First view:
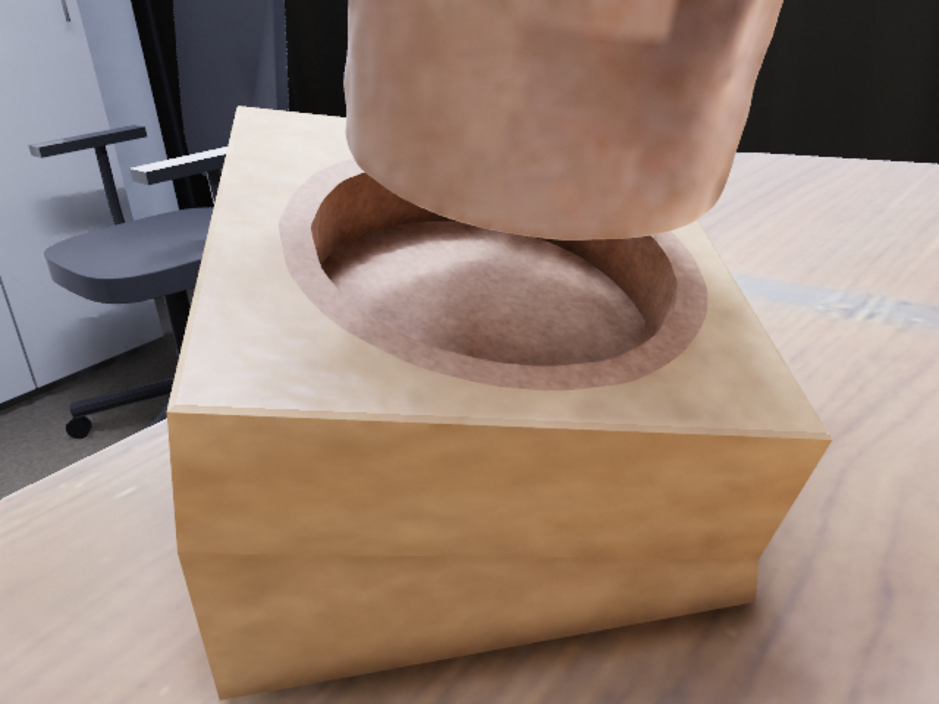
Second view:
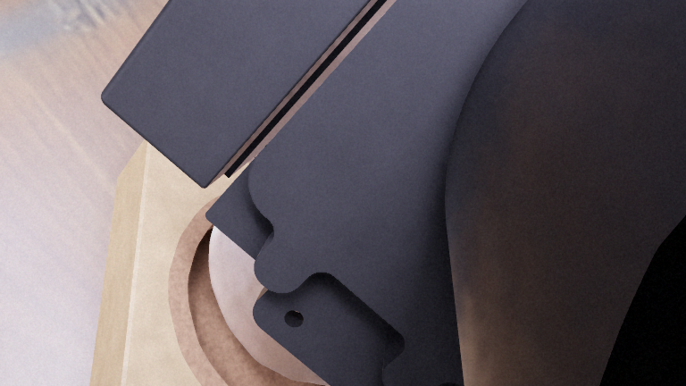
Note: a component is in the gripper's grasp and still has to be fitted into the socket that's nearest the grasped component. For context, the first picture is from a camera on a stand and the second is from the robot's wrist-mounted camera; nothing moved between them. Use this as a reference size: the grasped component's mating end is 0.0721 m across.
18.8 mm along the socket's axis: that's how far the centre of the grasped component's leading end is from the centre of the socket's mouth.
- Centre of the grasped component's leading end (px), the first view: [533, 155]
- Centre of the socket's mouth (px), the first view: [497, 245]
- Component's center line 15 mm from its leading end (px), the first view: [546, 77]
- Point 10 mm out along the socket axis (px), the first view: [507, 202]
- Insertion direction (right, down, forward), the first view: [-0.17, 0.77, 0.62]
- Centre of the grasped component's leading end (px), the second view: [315, 269]
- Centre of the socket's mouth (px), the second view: [292, 300]
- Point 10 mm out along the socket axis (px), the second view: [308, 291]
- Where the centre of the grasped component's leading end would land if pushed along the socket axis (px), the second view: [284, 288]
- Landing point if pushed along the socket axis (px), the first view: [513, 239]
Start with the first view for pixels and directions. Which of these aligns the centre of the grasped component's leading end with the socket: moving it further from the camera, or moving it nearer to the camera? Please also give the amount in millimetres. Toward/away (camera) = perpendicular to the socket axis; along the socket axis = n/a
Nearer, 3.8 mm
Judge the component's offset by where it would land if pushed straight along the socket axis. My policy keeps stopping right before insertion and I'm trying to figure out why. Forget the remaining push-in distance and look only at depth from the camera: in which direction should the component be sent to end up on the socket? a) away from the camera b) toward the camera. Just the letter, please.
b
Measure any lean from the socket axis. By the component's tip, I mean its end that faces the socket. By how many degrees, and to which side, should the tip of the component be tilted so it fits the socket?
4° to the left
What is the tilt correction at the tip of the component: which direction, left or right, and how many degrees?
Left, 4°
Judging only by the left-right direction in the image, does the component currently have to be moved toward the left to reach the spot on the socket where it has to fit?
Yes
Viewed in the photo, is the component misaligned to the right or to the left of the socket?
Right
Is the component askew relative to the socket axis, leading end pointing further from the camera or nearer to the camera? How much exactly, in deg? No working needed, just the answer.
Nearer, 3 deg
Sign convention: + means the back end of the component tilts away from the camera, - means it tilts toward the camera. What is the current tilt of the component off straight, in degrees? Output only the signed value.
+3
